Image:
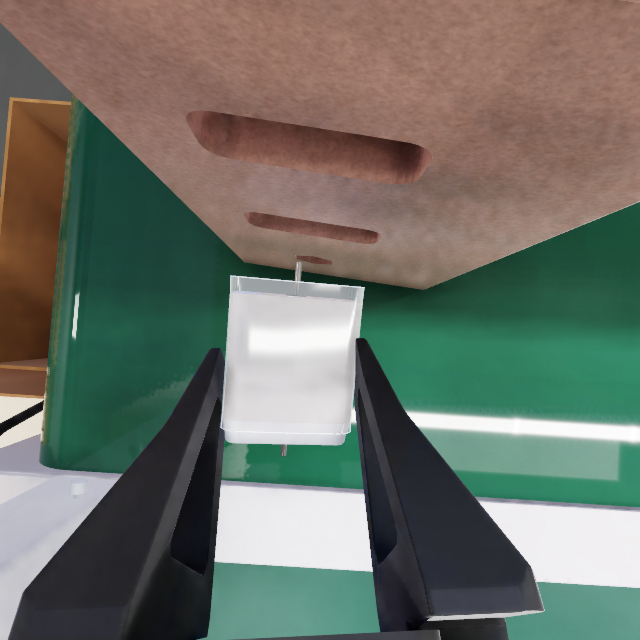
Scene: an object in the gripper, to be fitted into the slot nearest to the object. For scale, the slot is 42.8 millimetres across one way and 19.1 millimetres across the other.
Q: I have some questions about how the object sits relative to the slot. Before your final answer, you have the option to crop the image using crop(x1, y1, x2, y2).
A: crop(110, 140, 480, 510)
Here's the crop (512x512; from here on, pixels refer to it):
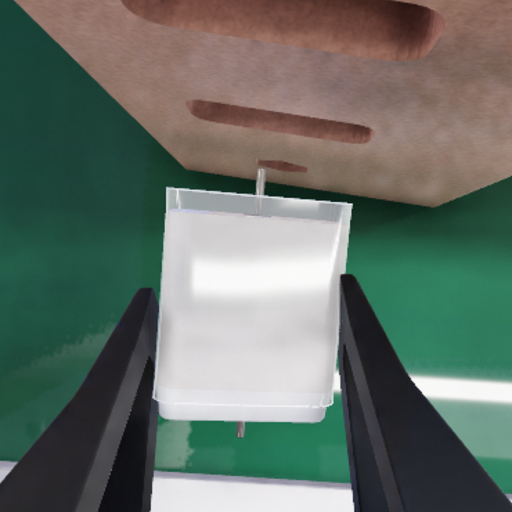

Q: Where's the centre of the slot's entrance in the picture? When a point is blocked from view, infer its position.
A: (280, 123)

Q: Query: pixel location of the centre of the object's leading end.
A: (261, 168)

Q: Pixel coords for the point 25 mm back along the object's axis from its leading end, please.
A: (253, 276)

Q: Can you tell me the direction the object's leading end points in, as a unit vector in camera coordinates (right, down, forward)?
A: [0.09, -0.99, -0.08]

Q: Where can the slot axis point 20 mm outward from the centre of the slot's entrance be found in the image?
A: (267, 209)

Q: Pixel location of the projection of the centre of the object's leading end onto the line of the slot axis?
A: (273, 169)

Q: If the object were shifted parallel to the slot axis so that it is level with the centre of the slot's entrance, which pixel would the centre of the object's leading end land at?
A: (269, 122)

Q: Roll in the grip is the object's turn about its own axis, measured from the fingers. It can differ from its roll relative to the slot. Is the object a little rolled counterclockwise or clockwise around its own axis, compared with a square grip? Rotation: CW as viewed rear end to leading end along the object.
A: Clockwise

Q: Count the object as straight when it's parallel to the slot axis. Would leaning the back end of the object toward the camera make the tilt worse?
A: No

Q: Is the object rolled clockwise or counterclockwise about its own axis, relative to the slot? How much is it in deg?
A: 9 degrees clockwise

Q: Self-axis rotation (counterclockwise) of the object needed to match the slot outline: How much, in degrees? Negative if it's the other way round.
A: +9

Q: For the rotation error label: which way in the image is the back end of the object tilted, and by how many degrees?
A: Right, 4°

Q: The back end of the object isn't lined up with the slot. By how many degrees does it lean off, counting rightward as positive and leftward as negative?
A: +4°

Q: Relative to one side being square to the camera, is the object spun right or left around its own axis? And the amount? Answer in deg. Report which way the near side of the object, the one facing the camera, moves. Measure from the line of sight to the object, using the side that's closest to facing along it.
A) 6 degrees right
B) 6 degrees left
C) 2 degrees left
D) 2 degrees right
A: A
